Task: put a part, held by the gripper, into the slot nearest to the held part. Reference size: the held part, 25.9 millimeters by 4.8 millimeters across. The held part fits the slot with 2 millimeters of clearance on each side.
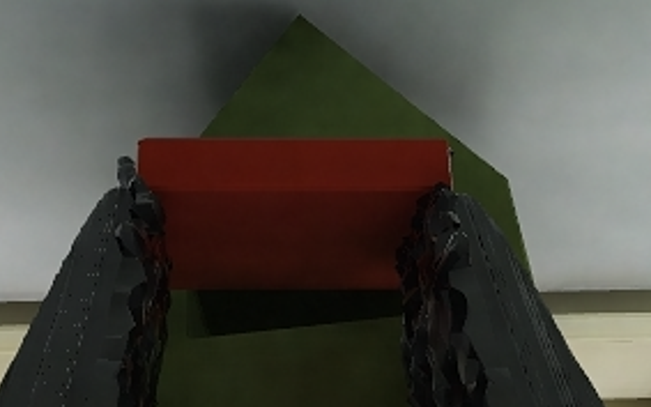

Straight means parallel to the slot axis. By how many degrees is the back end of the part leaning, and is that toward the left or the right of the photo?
7°, toward the right.
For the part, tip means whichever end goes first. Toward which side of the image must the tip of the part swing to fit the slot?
Right
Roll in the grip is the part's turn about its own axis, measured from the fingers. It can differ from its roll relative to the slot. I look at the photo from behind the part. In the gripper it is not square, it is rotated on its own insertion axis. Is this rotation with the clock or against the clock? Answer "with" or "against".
against
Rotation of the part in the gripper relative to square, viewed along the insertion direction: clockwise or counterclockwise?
Counterclockwise
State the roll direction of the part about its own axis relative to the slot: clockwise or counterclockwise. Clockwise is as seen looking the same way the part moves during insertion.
Clockwise
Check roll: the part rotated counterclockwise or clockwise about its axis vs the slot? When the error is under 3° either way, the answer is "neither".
neither
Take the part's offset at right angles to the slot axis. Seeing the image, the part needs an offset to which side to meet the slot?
The right
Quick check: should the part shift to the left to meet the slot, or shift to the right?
It should shift to the right.
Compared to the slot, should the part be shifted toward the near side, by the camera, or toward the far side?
Toward the far side, 1.0 mm.
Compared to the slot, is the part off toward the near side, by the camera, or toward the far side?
Toward the near side, 1.0 mm.
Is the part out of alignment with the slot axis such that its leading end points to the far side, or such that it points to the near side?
Far side
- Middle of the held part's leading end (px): (280, 267)
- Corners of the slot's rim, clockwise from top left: (187, 271), (455, 240), (469, 308), (186, 339)
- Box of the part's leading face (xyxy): [153, 245, 407, 290]
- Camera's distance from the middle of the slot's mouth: 11.8 cm
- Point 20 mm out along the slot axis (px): (302, 168)
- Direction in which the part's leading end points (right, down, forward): [-0.04, 0.46, 0.89]
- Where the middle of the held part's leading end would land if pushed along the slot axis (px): (288, 303)
